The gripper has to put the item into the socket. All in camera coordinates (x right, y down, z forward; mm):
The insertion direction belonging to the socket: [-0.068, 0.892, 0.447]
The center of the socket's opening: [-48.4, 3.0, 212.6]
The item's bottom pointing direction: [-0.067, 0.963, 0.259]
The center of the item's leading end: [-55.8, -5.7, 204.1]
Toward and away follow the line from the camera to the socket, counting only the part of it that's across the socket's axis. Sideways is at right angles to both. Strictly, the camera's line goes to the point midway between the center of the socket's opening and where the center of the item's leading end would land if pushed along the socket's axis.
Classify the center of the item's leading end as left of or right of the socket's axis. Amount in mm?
Left, 8.8 mm
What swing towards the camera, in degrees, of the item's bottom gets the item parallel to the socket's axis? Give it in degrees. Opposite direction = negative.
-11.2
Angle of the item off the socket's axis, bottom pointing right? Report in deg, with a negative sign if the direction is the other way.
-2.7
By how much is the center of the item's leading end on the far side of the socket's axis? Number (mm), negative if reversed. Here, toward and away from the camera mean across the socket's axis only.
-1.6
